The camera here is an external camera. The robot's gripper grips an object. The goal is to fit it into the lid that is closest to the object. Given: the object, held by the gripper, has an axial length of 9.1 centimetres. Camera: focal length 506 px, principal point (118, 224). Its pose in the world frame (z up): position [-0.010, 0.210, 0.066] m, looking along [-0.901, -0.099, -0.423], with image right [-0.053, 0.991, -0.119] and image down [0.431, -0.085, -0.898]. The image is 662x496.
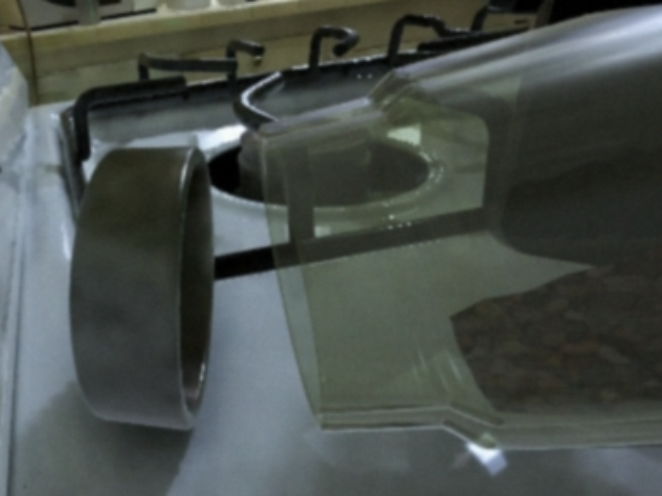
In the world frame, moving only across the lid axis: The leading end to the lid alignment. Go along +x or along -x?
-x
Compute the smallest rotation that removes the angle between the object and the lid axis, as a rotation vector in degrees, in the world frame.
[-13, 3, 0]
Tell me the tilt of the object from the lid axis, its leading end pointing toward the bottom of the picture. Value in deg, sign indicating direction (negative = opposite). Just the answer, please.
+11
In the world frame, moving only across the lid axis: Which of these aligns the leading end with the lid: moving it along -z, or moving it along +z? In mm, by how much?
8.9 mm -z
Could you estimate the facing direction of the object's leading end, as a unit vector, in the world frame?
[-0.20, -0.95, -0.23]
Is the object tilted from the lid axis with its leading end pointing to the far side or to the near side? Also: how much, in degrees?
7° to the far side
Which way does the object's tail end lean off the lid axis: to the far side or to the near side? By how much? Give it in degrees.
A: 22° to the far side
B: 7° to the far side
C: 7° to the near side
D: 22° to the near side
C
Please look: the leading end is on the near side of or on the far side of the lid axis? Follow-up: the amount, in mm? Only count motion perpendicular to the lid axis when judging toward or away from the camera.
13.1 mm to the near side
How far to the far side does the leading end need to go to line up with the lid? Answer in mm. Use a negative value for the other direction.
+13.1
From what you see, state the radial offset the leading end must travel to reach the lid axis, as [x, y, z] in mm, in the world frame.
[-9.7, 2.0, -8.9]
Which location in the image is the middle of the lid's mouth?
(200, 284)
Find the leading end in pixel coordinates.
(292, 271)
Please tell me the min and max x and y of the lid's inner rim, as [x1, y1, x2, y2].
[180, 162, 212, 412]
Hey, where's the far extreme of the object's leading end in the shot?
(301, 271)
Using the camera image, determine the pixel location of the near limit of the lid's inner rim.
(180, 285)
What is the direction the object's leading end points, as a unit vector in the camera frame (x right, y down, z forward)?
[-0.91, 0.20, 0.37]
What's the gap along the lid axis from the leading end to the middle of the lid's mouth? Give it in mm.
13.3 mm
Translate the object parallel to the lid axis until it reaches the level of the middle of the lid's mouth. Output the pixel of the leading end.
(188, 267)
